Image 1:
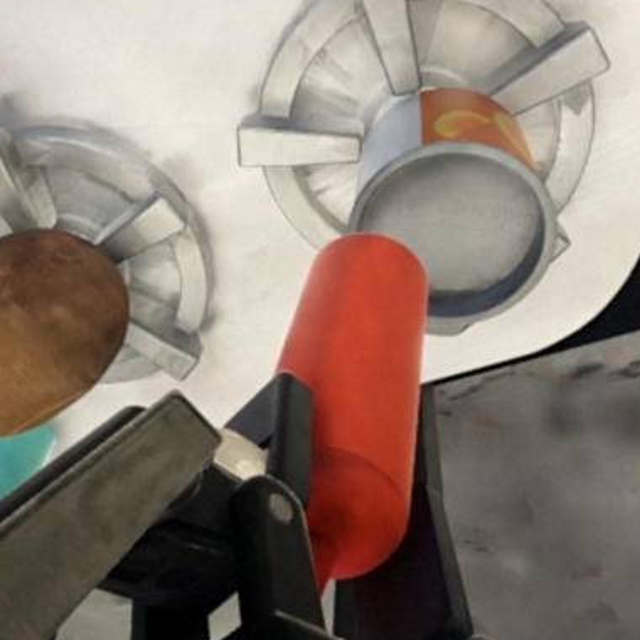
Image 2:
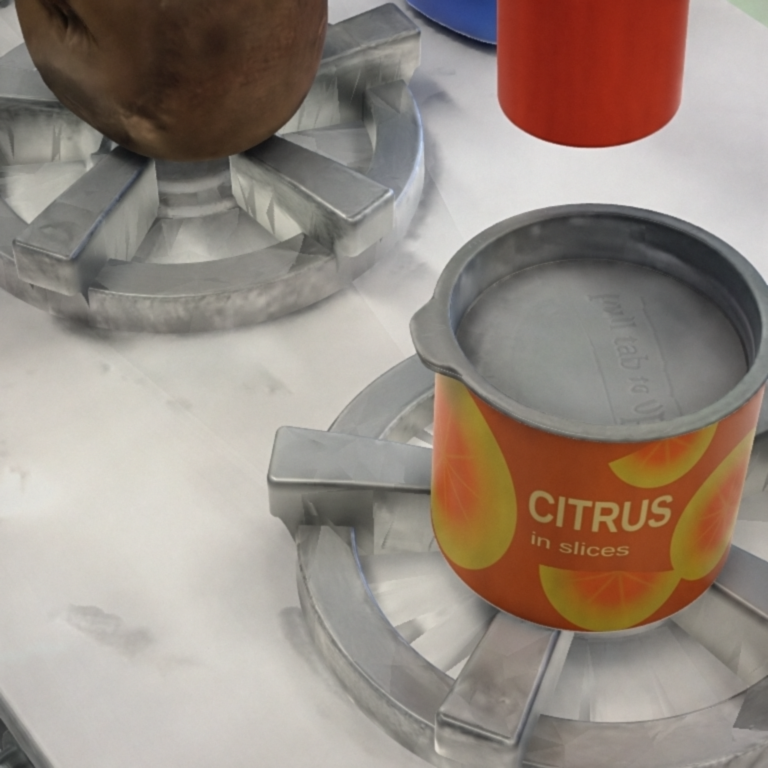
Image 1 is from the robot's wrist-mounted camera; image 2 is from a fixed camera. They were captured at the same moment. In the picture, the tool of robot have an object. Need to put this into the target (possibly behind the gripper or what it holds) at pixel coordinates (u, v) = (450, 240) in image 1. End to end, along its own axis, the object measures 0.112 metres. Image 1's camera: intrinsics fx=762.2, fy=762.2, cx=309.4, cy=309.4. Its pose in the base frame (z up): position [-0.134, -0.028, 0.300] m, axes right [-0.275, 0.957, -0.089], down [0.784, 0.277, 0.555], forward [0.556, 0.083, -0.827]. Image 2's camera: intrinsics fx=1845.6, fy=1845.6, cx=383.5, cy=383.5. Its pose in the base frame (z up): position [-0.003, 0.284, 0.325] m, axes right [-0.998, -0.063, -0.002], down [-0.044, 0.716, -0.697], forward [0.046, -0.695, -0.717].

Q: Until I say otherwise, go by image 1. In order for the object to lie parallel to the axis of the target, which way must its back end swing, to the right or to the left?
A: Right

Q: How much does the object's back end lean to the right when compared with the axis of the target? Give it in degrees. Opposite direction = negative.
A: -5

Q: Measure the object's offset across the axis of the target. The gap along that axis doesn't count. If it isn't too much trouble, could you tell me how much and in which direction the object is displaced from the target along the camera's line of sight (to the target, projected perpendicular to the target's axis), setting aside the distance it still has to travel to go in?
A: 5 mm toward the camera

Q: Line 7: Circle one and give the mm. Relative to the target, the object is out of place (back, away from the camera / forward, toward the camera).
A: Forward, toward the camera, 5 mm

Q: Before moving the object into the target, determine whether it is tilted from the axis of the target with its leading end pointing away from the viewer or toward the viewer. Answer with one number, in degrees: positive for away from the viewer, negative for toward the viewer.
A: -1

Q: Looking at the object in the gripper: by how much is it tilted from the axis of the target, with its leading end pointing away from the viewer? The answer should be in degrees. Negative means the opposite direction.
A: -1

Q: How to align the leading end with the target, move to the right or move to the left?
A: Right

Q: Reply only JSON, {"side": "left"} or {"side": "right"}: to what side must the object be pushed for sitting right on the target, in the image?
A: {"side": "right"}

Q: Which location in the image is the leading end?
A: (368, 282)

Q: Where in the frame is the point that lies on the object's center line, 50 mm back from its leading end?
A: (343, 397)

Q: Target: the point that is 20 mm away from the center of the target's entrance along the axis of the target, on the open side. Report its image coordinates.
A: (454, 272)

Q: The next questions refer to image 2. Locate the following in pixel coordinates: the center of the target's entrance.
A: (605, 314)

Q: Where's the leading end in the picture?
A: (588, 101)

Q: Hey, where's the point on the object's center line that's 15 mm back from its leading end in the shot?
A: (591, 30)

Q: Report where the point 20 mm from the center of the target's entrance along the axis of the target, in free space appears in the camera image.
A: (614, 234)

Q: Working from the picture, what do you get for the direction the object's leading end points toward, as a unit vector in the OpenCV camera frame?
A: [0.04, 0.75, 0.66]

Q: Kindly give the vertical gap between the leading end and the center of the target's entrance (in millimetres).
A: 31 mm

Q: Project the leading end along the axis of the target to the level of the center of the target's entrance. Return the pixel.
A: (576, 226)

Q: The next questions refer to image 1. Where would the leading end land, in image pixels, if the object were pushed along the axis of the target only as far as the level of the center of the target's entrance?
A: (370, 231)

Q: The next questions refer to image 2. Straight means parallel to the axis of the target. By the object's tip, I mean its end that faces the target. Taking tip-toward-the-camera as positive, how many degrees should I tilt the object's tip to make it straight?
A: -4 degrees

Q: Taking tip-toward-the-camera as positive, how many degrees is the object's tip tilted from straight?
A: 4 degrees

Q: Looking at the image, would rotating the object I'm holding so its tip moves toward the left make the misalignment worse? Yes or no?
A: No

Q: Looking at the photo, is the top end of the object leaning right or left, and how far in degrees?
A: Left, 3°
